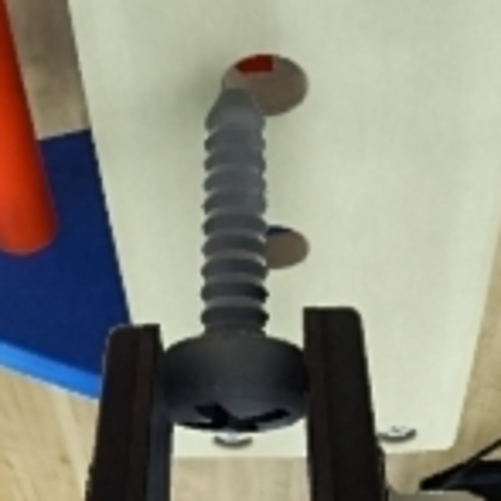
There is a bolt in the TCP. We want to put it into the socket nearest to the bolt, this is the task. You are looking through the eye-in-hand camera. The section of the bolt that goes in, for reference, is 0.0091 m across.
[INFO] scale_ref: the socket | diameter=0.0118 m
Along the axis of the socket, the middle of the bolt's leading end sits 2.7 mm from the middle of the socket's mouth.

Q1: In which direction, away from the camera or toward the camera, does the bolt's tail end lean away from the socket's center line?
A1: Away
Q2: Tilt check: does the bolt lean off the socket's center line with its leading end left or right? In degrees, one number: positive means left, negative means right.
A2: 1
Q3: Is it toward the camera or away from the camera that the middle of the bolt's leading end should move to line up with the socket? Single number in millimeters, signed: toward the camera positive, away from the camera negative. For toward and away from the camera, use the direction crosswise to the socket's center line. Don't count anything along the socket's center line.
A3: 0.2
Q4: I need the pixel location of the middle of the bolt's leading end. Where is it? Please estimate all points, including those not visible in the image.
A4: (235, 98)
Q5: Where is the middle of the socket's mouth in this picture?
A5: (265, 86)
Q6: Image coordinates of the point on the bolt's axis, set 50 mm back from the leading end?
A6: (233, 419)
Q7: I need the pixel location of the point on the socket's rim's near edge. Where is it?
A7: (266, 56)
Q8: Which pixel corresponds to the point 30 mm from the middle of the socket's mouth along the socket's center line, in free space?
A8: (264, 237)
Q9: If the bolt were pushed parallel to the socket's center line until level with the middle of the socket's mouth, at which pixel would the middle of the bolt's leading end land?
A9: (235, 86)
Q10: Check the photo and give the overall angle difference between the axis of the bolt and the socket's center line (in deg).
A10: 13°
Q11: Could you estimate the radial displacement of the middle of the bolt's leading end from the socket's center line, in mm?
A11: 4.5 mm
